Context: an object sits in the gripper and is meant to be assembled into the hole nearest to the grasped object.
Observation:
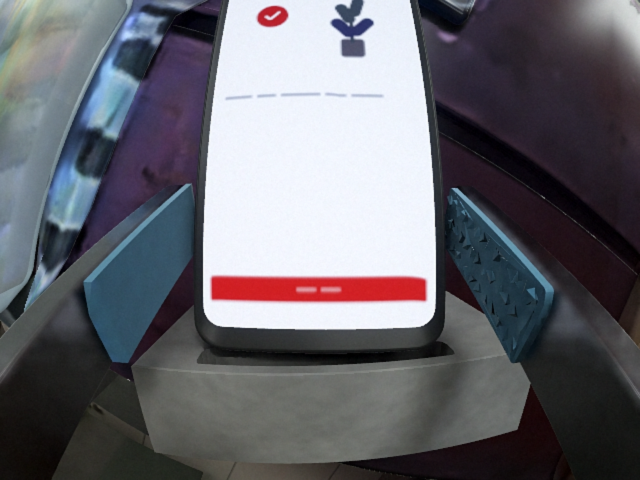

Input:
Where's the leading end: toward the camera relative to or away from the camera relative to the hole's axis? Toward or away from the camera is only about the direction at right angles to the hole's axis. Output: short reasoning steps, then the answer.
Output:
Leading end at (318, 350), hole at (328, 356)
Gap along the axis ≈ 1.0 mm
Pushed straight in, it lands at (319, 353)
Its miss has a component of 2.4 px away from the camera
Scale that way ≈ 1.47 px/mm
Offset = 2.4 / 1.47 = 1.6 mm
Final answer: Away
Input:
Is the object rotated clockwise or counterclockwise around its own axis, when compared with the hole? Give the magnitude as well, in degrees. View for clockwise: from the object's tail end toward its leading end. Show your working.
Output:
Across its leading end, its midline runs from (210, 346) to (428, 347)
Matched to the hole, that would run from (208, 348) to (426, 345)
So it's rolled about 4° clockwise
Final answer: Clockwise, 4°
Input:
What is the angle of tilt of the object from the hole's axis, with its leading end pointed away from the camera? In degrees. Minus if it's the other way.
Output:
-10
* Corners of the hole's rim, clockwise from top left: (204, 347), (442, 340), (456, 354), (194, 363)
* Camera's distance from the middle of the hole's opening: 9.8 cm
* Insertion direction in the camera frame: [0.01, 0.99, 0.11]
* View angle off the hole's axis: 64°
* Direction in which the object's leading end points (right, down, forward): [0.00, 1.00, -0.06]
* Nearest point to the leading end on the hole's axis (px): (328, 353)
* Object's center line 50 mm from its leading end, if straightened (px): (317, 176)
